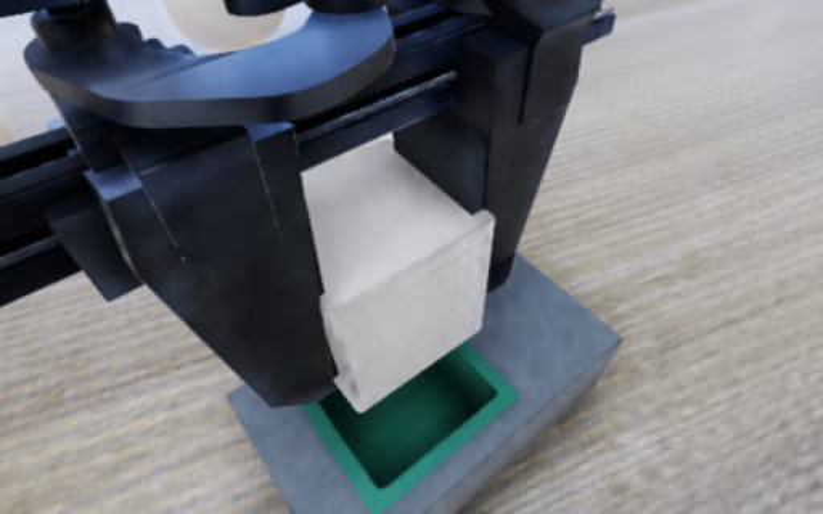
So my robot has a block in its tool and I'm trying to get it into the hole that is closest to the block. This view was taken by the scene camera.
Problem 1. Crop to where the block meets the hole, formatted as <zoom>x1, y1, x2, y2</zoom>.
<zoom>230, 4, 740, 514</zoom>
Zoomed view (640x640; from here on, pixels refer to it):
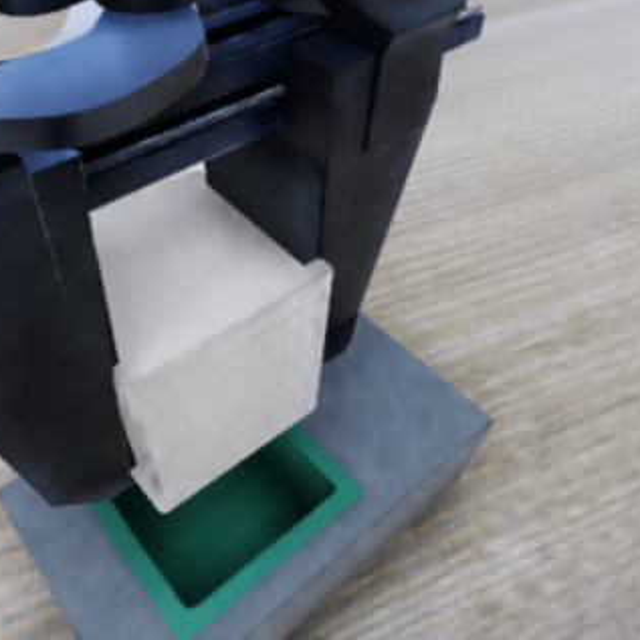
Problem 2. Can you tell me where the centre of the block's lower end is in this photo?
[188, 397]
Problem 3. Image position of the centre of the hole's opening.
[210, 478]
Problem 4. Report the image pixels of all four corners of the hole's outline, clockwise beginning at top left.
[87, 467], [228, 374], [338, 489], [188, 613]
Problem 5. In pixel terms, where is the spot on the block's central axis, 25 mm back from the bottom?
[175, 285]
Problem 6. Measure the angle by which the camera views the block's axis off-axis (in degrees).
36°
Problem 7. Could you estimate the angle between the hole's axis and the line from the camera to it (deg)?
25°
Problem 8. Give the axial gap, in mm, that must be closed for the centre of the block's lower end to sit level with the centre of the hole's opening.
14.8 mm
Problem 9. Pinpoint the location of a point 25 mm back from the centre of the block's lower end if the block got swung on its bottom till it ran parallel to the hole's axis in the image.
[174, 294]
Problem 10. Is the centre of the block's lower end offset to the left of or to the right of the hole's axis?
left
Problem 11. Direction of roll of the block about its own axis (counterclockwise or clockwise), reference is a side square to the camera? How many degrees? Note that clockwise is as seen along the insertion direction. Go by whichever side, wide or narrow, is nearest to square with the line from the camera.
counterclockwise, 30°
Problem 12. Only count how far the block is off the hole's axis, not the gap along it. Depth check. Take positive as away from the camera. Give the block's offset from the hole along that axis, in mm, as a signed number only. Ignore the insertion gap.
+7.5
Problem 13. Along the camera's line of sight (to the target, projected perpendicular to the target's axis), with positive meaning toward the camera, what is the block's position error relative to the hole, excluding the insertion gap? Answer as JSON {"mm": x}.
{"mm": -7.5}
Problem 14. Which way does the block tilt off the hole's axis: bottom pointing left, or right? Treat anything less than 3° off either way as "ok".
ok
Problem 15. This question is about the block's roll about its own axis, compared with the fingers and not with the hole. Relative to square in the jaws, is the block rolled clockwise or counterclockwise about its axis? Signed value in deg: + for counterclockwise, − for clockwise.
-1
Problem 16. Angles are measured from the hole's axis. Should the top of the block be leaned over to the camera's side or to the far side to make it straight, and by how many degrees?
To the camera's side, 4 degrees.
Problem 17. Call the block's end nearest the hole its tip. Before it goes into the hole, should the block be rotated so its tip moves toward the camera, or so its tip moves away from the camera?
It should be rotated so its tip moves away from the camera.
